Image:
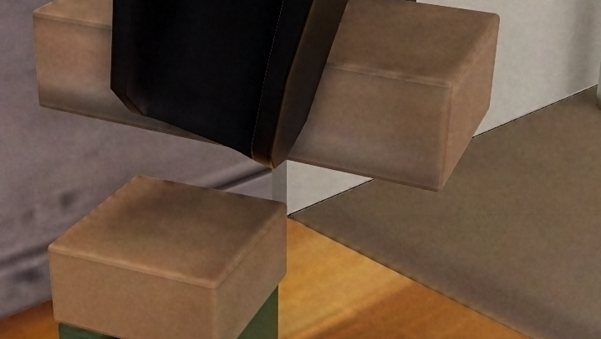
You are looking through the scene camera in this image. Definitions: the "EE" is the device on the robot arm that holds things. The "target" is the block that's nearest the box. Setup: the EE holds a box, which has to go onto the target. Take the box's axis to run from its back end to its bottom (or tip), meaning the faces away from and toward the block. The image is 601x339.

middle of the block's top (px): (171, 222)
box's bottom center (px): (263, 109)
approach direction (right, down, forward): [0.02, 0.93, 0.35]
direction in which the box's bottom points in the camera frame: [0.00, 0.92, 0.40]
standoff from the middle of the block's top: 2.4 cm
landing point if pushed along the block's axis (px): (264, 252)
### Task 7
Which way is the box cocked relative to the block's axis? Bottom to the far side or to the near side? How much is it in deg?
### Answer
2.6° to the far side
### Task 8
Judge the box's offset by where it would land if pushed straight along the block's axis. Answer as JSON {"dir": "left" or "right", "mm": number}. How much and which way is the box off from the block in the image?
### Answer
{"dir": "right", "mm": 15}
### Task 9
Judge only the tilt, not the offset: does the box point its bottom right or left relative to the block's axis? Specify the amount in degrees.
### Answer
1.3° left
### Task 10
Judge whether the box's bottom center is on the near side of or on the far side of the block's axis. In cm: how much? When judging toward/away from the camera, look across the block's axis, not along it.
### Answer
1.1 cm to the near side
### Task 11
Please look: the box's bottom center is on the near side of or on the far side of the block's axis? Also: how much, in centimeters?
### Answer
1.1 cm to the near side
